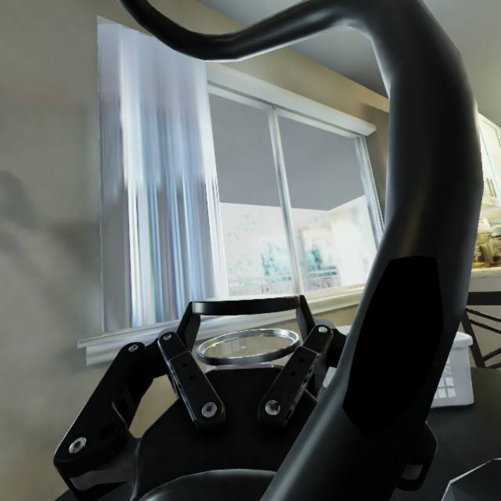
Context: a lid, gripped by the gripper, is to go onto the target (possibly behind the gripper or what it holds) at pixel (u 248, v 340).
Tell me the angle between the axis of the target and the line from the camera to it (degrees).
76.7 degrees
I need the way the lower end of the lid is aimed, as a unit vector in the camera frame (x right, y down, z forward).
[0.06, 0.98, -0.17]
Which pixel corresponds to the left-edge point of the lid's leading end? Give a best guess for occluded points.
(193, 312)
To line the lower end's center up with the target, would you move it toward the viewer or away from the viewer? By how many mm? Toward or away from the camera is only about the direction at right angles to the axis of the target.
Hard to tell from this view: probably between 13 mm toward and 1 mm away. A closer look or another angle would help.
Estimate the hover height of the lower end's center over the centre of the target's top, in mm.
23 mm
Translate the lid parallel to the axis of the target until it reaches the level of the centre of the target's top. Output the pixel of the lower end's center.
(250, 339)
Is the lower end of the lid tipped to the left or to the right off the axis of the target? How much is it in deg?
Left, 3.6 degrees
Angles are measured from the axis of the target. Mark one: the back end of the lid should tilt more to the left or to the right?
left
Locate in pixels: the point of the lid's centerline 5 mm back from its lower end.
(246, 302)
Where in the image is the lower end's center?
(246, 308)
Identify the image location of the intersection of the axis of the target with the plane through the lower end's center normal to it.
(244, 309)
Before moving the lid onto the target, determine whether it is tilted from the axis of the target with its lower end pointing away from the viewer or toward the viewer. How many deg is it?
Toward, 0.9 degrees
